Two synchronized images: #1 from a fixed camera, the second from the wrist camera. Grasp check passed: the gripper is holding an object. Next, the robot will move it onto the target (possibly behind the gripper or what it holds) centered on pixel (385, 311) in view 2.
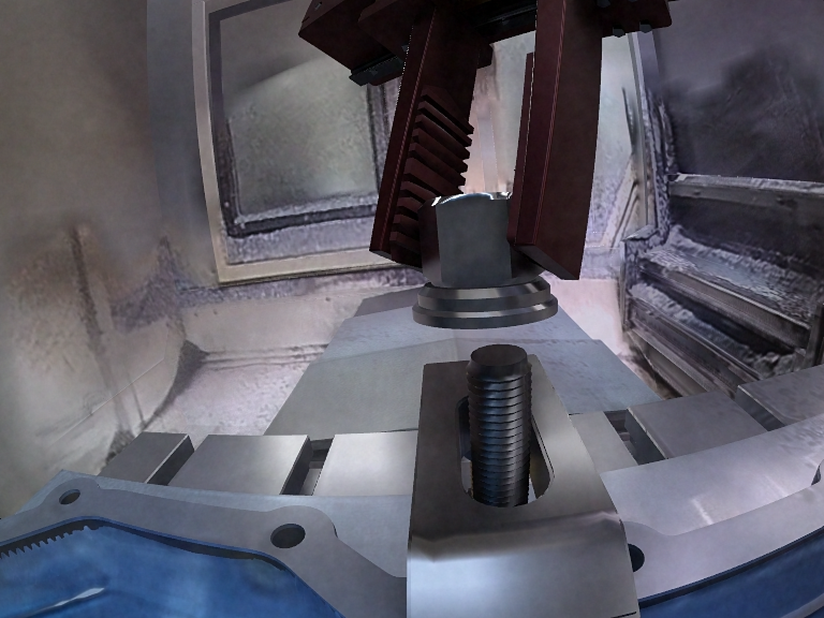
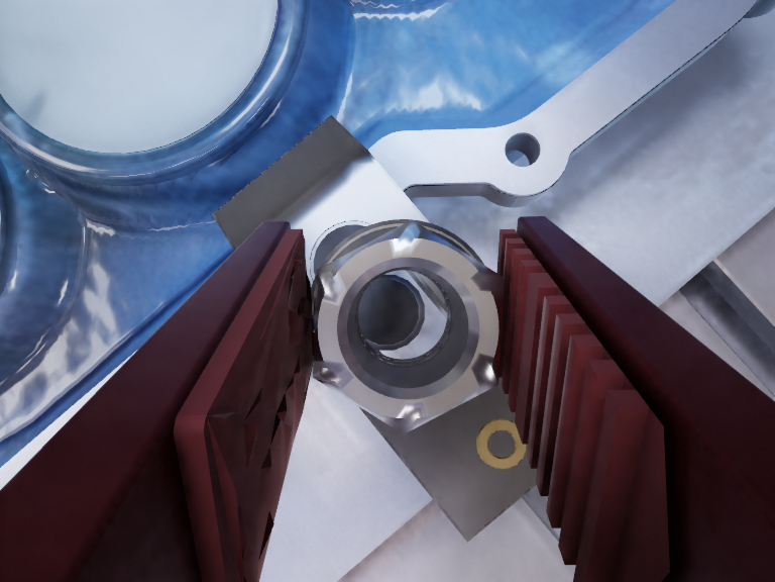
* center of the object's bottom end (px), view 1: [485, 311]
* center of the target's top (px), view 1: [498, 354]
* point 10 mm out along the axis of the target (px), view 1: [496, 311]
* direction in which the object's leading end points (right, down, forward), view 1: [0.09, 0.98, 0.17]
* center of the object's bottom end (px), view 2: [402, 314]
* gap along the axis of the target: 9.2 mm
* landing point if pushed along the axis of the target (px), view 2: [403, 315]
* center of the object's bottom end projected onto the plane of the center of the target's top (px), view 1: [487, 350]
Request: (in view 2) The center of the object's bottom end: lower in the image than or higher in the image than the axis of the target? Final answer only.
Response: lower
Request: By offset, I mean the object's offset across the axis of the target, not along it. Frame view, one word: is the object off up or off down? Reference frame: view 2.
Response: down
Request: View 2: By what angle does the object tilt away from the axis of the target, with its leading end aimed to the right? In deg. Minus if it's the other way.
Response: -3
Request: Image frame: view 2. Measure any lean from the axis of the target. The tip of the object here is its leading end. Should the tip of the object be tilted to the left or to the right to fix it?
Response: The tip should be tilted to the right.
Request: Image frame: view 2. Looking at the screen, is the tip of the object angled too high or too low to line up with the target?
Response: Too high
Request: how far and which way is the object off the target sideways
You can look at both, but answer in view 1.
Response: 2.5 mm left
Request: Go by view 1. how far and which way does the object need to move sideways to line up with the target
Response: 2.5 mm right
